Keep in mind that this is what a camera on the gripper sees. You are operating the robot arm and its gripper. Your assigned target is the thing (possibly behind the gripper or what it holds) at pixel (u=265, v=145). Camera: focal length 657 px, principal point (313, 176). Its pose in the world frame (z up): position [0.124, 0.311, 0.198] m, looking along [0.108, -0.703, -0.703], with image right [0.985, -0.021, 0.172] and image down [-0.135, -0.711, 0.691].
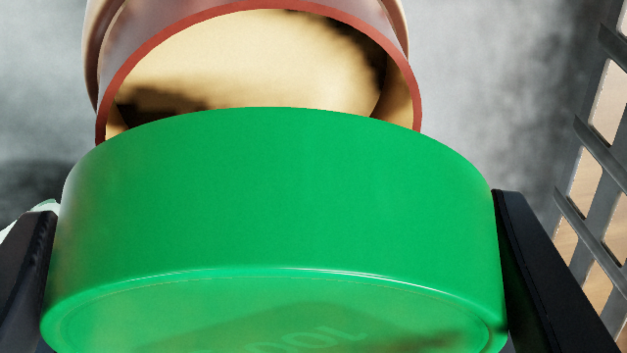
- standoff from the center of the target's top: 19.1 mm
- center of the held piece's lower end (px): (280, 225)

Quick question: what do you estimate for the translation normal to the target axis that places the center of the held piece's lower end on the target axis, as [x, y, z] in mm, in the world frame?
[-0.2, 0.6, 0.0]

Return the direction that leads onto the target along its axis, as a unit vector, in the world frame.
[0.00, 0.00, -1.00]
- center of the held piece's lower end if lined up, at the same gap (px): (279, 222)
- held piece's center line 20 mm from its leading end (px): (277, 348)

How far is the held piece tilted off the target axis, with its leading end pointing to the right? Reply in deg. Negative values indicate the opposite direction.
10.9
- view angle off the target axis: 41.8°
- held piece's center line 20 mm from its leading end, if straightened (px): (299, 330)
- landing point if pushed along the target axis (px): (266, 147)

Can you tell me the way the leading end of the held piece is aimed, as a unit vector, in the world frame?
[0.17, 0.28, -0.94]

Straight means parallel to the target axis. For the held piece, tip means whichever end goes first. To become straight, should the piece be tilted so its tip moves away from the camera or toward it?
It should be tilted so its tip moves away from the camera.

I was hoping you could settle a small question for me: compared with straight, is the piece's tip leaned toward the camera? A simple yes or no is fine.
Yes

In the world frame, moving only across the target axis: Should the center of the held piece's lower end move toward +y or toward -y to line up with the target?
+y

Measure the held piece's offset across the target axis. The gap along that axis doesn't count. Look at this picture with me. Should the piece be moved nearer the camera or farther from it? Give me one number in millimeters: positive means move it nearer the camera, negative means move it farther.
+0.6 mm
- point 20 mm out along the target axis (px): (280, 227)
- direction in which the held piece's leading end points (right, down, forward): [0.00, -0.87, 0.49]
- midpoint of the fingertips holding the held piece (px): (279, 227)
